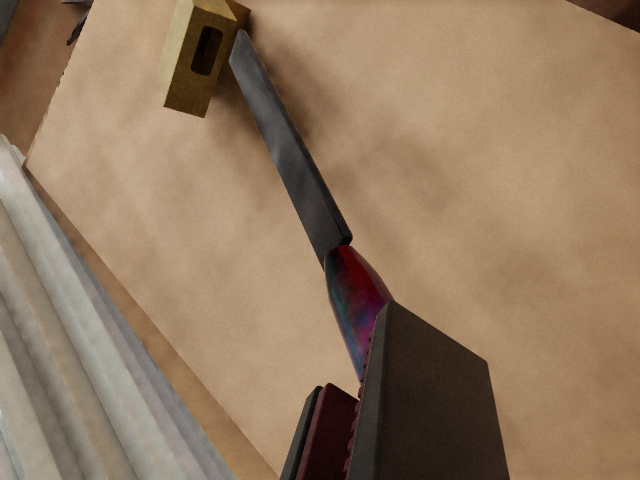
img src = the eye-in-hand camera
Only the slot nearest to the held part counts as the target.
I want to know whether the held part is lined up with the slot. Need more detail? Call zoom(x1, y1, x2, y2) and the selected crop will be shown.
zoom(170, 0, 310, 140)
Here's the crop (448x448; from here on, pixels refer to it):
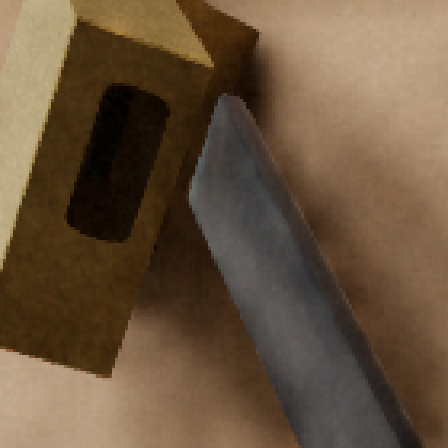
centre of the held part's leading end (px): x=213, y=147
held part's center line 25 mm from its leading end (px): x=274, y=271
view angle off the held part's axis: 31 degrees
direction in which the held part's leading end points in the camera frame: [-0.33, -0.69, 0.65]
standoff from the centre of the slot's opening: 16.1 mm
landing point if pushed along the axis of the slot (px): x=191, y=107
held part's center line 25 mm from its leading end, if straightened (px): x=252, y=221
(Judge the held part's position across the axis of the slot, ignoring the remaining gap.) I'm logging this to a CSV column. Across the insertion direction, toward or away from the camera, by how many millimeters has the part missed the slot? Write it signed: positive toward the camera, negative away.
2.5
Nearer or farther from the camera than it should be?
nearer
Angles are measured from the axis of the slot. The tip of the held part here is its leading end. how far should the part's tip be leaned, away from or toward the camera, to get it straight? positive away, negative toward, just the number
+13°
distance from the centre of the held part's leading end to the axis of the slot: 10.7 mm
